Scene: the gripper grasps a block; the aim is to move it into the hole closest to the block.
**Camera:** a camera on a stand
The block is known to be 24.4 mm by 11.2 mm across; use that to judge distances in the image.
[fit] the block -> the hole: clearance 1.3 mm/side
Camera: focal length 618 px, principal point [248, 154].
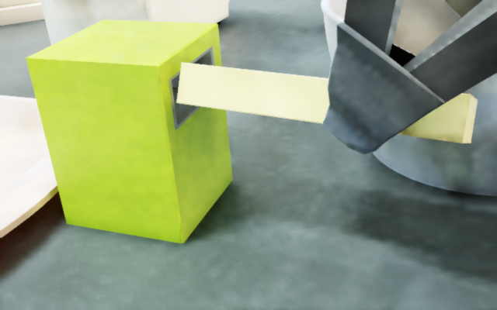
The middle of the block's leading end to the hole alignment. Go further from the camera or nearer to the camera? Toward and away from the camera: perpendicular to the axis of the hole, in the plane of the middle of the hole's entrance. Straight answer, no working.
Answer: Further

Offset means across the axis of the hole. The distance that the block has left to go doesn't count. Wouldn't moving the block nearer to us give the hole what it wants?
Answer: No

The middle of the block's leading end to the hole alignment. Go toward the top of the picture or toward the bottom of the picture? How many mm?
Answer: Down, 0.2 mm

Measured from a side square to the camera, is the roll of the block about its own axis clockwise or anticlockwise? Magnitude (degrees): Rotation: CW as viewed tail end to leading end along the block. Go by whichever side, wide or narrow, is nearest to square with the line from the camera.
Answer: Clockwise, 1 deg

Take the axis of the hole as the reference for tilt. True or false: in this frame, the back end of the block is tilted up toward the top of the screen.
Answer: False

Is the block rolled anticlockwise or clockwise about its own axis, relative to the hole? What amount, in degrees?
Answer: Clockwise, 25 deg

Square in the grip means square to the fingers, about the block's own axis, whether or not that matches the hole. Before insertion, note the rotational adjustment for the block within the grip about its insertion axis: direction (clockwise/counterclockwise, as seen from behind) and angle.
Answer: Counterclockwise, 28°

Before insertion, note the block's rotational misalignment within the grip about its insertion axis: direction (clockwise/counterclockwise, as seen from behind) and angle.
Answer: Clockwise, 28°

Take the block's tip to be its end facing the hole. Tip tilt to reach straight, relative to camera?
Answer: 4° toward the camera.

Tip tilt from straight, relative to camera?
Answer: 4° away from the camera.
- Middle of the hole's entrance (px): [194, 86]
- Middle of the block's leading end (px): [198, 85]
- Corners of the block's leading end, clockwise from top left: [179, 61], [219, 71], [214, 106], [174, 102]
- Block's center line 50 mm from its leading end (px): [365, 107]
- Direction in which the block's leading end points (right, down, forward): [-0.90, -0.16, 0.40]
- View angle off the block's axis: 61 deg
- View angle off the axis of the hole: 64 deg
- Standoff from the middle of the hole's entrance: 3.4 mm
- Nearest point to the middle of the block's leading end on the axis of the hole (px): [204, 87]
